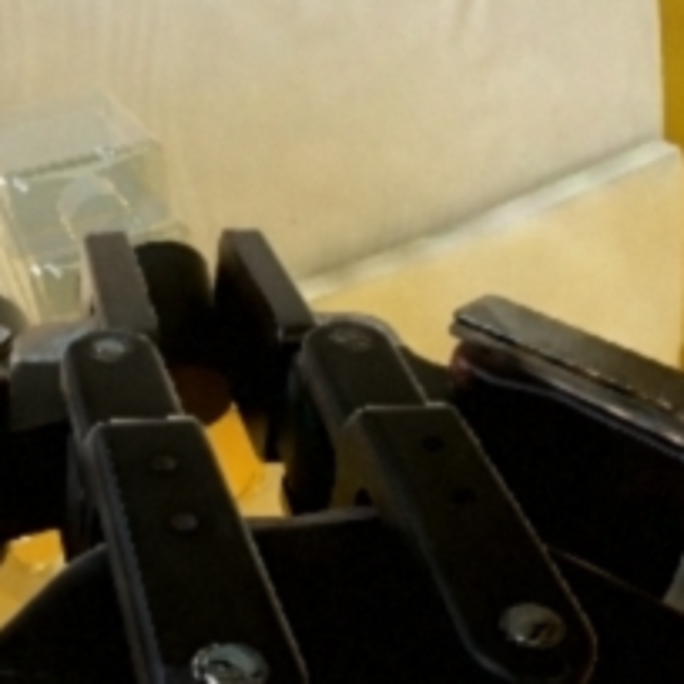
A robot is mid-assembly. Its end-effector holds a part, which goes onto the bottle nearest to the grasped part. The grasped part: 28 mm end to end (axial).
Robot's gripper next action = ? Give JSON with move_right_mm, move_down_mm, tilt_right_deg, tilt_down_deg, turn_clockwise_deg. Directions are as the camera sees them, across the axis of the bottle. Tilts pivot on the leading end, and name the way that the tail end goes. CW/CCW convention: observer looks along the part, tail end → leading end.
{"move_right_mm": -4.2, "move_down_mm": -1.9, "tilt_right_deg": 6, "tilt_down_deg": -22, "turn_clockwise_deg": 0}

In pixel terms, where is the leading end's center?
[155, 279]

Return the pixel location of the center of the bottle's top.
[101, 224]

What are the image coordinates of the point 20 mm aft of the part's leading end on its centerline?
[171, 367]

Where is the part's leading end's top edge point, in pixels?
[162, 240]

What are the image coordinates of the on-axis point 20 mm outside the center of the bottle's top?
[128, 264]

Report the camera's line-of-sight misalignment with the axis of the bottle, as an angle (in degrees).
25°

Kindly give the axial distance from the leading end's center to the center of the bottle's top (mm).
23.3 mm

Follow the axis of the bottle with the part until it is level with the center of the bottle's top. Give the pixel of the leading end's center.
[121, 232]
